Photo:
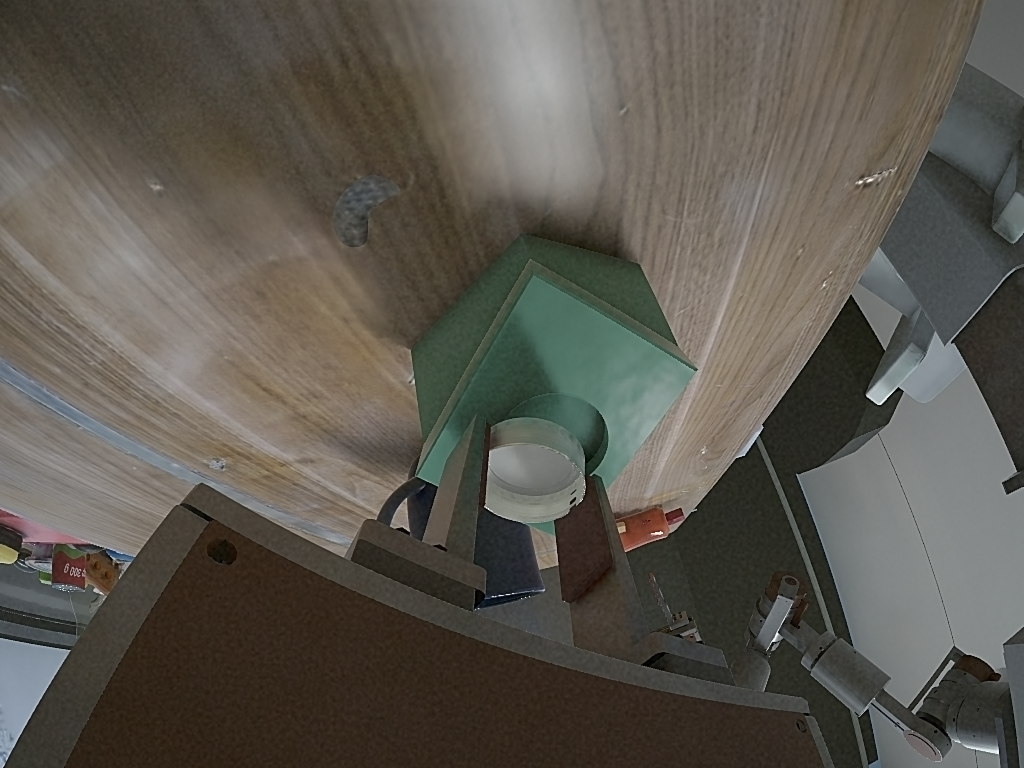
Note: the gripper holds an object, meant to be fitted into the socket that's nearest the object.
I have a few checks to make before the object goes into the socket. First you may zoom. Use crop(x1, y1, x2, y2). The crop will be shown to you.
crop(370, 290, 660, 580)
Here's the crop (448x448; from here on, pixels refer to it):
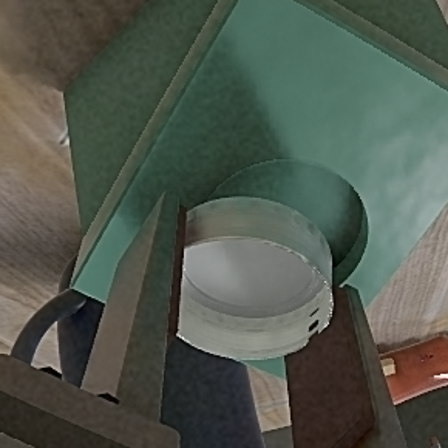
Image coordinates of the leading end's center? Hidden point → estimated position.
(247, 259)
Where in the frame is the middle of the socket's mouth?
(282, 237)
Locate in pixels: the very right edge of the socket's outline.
(368, 227)
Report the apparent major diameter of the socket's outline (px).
173 px
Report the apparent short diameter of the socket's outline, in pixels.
146 px
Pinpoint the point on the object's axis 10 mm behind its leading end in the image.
(243, 291)
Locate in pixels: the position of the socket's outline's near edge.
(275, 159)
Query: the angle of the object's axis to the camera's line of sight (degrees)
45°
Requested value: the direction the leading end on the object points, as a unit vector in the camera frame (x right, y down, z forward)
[0.12, -0.59, 0.80]
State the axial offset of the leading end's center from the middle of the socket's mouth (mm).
9 mm
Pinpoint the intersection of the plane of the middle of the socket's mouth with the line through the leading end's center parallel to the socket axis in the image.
(246, 239)
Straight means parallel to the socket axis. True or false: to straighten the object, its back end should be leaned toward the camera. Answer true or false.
true
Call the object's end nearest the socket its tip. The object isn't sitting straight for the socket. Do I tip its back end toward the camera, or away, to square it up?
Toward
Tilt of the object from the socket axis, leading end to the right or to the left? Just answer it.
right
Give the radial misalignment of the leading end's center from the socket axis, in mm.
9 mm
